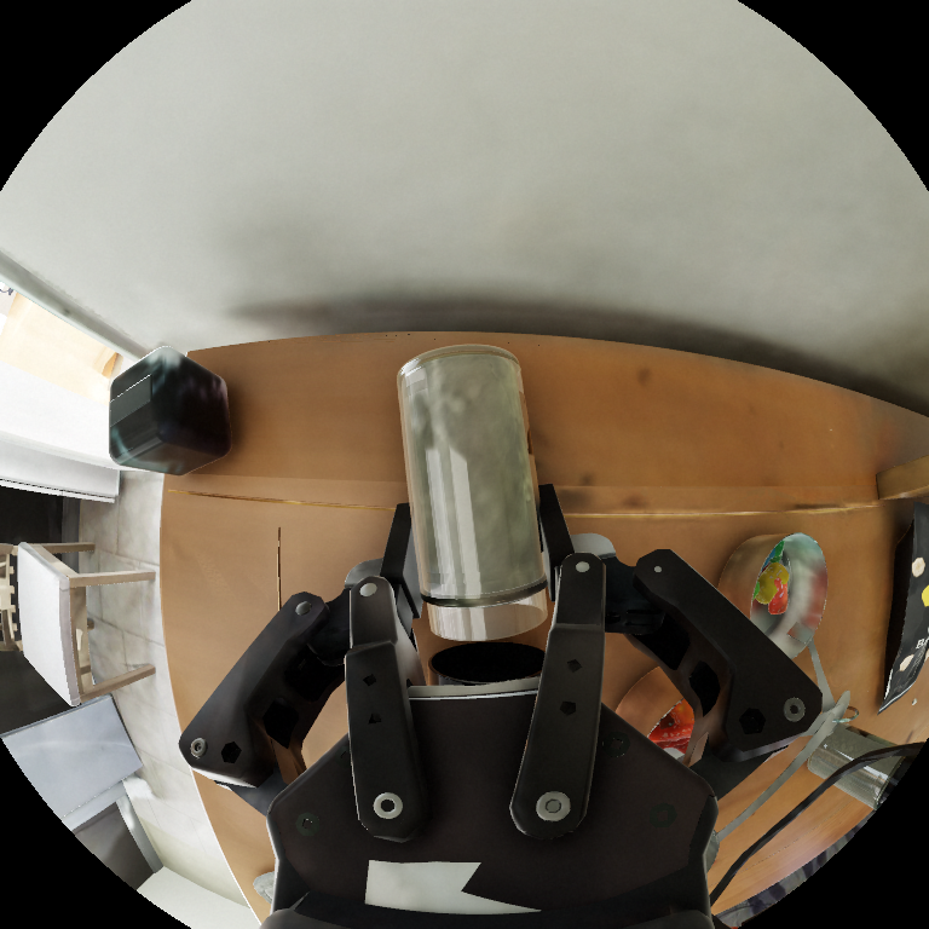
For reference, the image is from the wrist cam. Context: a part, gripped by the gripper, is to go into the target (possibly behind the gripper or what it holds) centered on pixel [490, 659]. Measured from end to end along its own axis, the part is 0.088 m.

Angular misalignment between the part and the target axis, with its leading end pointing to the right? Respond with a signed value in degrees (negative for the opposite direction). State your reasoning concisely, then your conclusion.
Leading end at x=488, y=619
50 mm back along its center line: x=471, y=474
If it were straight, that would be at x=485, y=474
The difference has a component of 14.0 px to the left
At about 2.95 px/mm, that's 14.0 / 2.95 = 4.7 mm
Its rear end leans asin(4.7 / 50) = 5° that way, so its leading end points to the right
Answer: 5
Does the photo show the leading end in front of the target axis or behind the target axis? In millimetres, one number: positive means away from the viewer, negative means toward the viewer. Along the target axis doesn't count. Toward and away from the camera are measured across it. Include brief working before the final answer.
Leading end at x=488, y=619, target at x=490, y=659
Gap along the axis ≈ 16.3 mm
Pushed straight in, it lands at x=489, y=663
Its miss has a component of 3.7 px toward the viewer
Scale that way ≈ 0.97 px/mm
Offset = 3.7 / 0.97 = 3.8 mm
Answer: -3.8
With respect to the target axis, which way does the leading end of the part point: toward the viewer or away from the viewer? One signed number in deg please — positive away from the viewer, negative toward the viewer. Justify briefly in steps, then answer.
If it were straight, the part would be seen about 76° from end-on
It's seen about 72° from end-on
Its rear end leans 76 - 72 = 4° toward the viewer, so its leading end points away from the viewer
Answer: 4
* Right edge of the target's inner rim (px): x=549, y=656
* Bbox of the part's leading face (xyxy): [430, 602, 547, 641]
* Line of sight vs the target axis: 69°
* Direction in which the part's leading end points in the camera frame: [0.12, 0.99, -0.11]
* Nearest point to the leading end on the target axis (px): x=489, y=617
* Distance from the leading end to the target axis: 3.9 mm
